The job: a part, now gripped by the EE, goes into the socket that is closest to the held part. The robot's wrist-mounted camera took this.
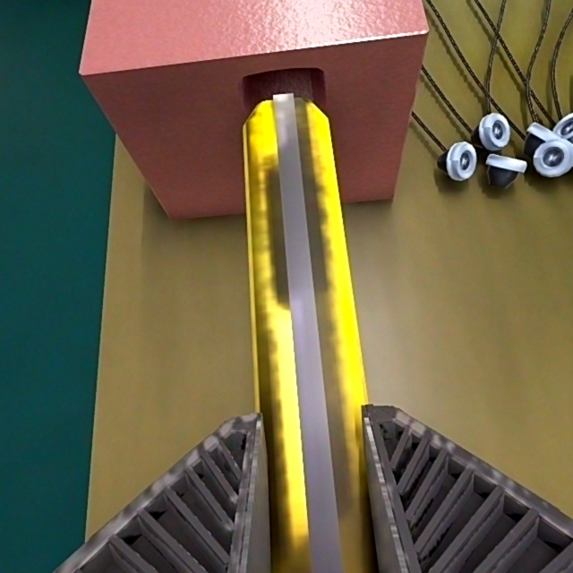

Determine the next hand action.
Twist the part 2.8 deg anticlockwise, as seen from its rear end. Shift the part 4.7 mm further from the camera. Then push it straight in.
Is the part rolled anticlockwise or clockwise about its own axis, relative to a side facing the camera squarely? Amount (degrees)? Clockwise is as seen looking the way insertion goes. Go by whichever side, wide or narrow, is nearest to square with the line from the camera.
Clockwise, 1.0 deg
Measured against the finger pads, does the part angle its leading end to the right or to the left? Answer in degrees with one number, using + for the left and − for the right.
0.7
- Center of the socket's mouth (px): (283, 93)
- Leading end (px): (284, 114)
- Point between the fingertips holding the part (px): (317, 473)
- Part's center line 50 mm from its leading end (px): (303, 322)
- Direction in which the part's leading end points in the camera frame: [-0.07, -0.92, 0.39]
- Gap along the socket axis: 11.3 mm
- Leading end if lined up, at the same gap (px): (285, 129)
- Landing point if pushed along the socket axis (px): (282, 78)
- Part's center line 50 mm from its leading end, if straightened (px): (298, 321)
